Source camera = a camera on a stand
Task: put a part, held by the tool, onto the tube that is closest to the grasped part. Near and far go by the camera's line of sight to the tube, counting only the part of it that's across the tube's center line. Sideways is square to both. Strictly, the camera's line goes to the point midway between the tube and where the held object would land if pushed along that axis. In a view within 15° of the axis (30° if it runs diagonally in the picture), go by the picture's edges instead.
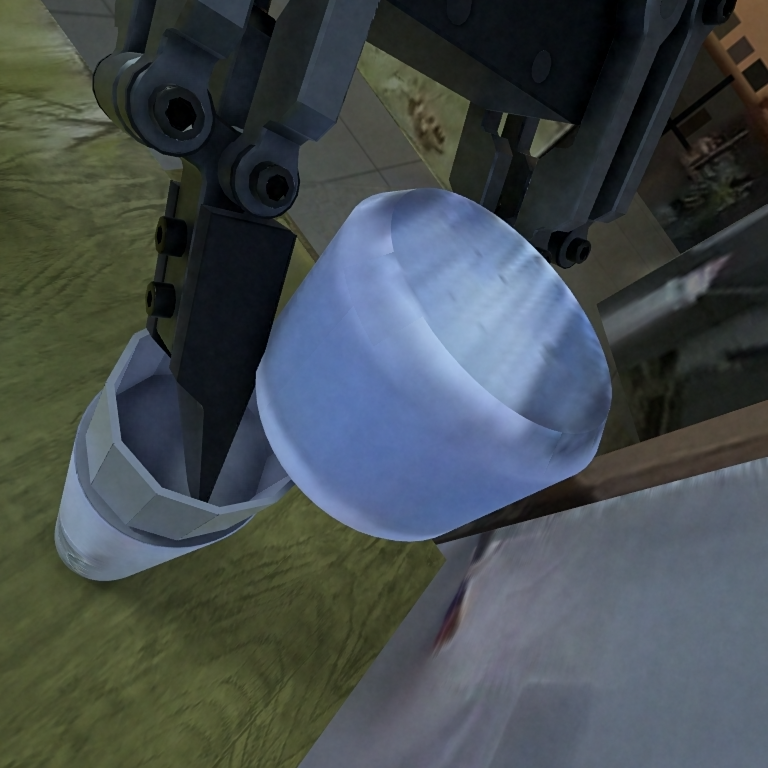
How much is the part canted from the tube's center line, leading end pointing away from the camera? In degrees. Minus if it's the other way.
-5
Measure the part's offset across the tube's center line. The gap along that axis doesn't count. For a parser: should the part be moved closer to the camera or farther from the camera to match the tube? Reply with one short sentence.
It should be moved closer to the camera.
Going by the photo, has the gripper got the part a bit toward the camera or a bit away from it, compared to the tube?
A bit away from the camera, 11 mm.
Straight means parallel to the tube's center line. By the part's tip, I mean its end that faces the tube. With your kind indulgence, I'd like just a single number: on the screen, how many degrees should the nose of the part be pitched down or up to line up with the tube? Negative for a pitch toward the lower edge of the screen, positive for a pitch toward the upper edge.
+5°
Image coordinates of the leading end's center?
(378, 410)
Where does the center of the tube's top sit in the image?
(227, 404)
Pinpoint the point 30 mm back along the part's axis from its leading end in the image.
(487, 320)
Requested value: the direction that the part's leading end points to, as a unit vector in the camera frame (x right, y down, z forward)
[-0.56, 0.50, 0.66]
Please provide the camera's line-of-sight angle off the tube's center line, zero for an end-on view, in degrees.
29°
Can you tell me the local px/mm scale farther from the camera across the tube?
4.3
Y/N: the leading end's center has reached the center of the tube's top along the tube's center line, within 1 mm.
no
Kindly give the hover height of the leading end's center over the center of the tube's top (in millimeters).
24 mm
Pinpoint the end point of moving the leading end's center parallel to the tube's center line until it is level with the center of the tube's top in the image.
(319, 447)
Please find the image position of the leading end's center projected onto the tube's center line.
(274, 354)
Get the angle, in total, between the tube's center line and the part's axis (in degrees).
7°
